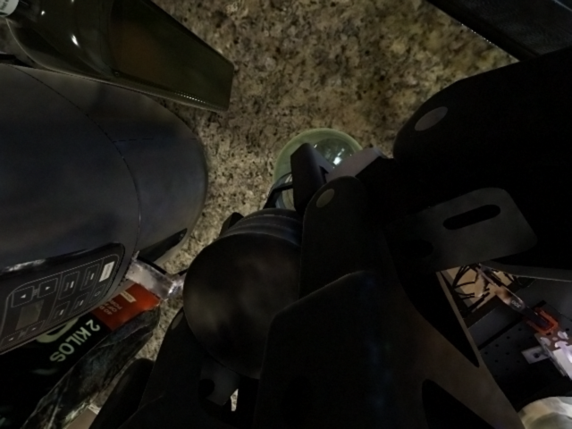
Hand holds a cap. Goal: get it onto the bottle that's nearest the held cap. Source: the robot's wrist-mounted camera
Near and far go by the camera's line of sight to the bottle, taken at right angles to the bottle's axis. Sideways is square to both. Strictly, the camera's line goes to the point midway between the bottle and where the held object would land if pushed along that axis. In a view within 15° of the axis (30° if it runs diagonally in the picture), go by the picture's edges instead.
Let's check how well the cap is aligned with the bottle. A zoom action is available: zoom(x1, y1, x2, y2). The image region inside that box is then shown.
zoom(180, 130, 430, 380)
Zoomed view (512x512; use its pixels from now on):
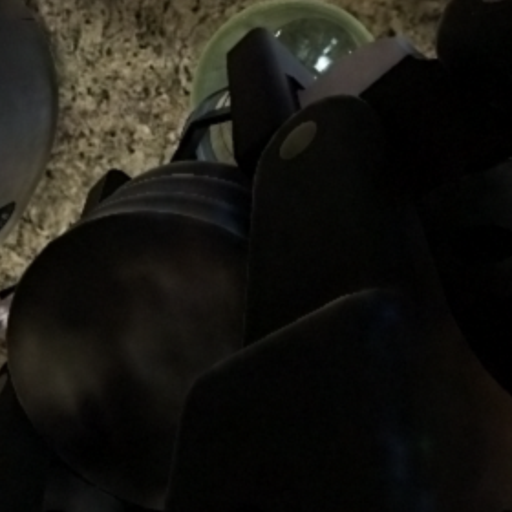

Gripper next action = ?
Move the cap 4.1 mm to the left. Then slide it straight on.
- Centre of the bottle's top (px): (234, 178)
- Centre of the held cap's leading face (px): (207, 281)
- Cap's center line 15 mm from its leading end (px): (170, 358)
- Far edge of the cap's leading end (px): (153, 369)
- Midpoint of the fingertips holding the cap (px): (216, 151)
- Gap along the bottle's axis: 32.5 mm
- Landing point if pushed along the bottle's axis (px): (249, 198)
